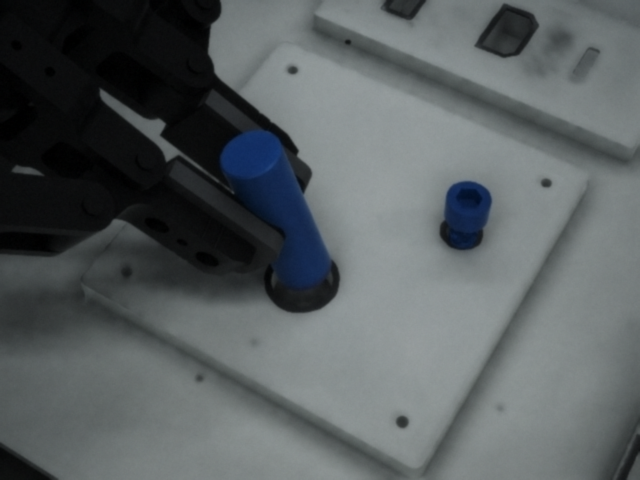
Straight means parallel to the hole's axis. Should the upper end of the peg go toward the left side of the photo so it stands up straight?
No
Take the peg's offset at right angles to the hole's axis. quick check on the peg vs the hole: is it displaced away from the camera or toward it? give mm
away from the camera, 1.8 mm
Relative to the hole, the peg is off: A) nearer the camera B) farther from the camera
B
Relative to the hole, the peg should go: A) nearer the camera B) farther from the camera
A
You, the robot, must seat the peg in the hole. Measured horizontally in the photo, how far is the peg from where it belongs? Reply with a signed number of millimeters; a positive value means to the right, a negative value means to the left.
+0.9 mm
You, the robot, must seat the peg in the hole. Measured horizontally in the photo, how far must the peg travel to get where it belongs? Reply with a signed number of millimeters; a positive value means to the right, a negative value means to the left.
-0.9 mm
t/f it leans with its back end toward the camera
false
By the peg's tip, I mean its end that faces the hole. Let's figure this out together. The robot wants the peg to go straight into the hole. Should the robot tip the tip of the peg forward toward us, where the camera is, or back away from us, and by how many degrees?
Back away from us, 5 degrees.
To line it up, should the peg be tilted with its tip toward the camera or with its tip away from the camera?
Tilt it 5° with its tip away from the camera.
